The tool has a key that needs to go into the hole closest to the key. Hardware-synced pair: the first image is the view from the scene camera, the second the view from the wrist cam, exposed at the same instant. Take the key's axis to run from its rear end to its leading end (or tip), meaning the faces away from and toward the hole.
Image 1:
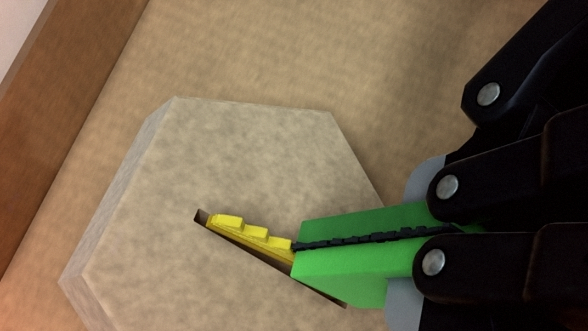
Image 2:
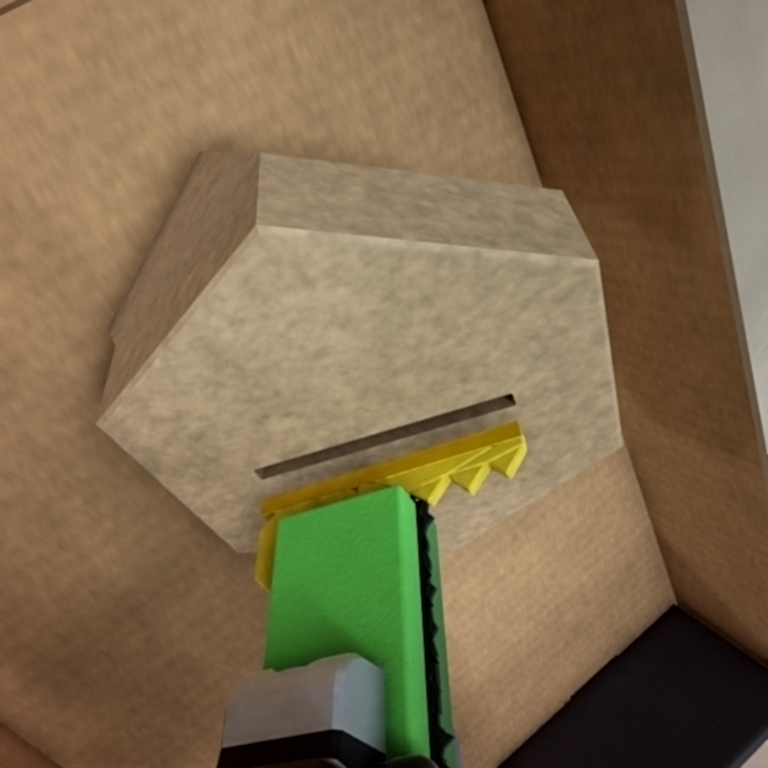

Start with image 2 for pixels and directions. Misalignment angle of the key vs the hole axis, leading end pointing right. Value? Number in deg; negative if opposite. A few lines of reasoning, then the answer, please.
Leading end at x=385, y=466
10 mm back along its center line: x=387, y=514
If it were straight, that would be at x=390, y=514
The difference has a component of 3.9 px left
At about 5.98 px/mm, that's 3.9 / 5.98 = 0.7 mm
Its rear end leans asin(0.7 / 10) = 4° that way, so its leading end points right
Answer: +4
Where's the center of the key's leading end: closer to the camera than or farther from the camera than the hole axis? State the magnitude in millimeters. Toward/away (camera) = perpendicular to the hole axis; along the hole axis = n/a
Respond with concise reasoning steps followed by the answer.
Image 2: leading end at x=385, y=466, hole at x=381, y=438
Image 1: leading end at x=289, y=259, hole at x=276, y=261
Let g be the gap along the axis, d the offset away from image 2's camera, and s the offset to the right in image 2
s ≈ 0.1 mm
In image 2 it looks 5.0 mm out along the axis: 0.79 g + 0.62 d = 5.0
In image 1 it looks 0.2 mm across the axis (down is positive): -0.62 d - 0.79 s = 0.2
Solving: g = 6.7 mm, d = -0.5 mm
Answer: 0.5 mm closer
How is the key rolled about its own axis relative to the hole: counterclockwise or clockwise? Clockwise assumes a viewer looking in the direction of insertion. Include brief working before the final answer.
Across its leading end, its midline runs from x=265, y=503 to x=520, y=424
Matched to the hole, that would run from x=258, y=496 to x=524, y=433
So it's rolled about 6° counterclockwise
Answer: counterclockwise
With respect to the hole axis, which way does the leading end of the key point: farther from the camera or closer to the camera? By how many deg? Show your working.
If it were straight, the key would be seen about 54° from end-on
It's seen about 54° from end-on
Its rear end leans 54 - 54 = 0°
Answer: 0 deg
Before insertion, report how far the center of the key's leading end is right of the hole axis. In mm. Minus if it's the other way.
+0.1
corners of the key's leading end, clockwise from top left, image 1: x=208, y=214, x=361, y=287, x=359, y=298, x=204, y=226
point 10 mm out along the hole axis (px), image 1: x=298, y=257
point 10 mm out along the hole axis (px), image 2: x=386, y=483
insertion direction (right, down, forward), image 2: [-0.10, -0.73, 0.68]
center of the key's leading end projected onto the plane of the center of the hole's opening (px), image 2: x=381, y=436
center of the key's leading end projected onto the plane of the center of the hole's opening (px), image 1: x=275, y=262
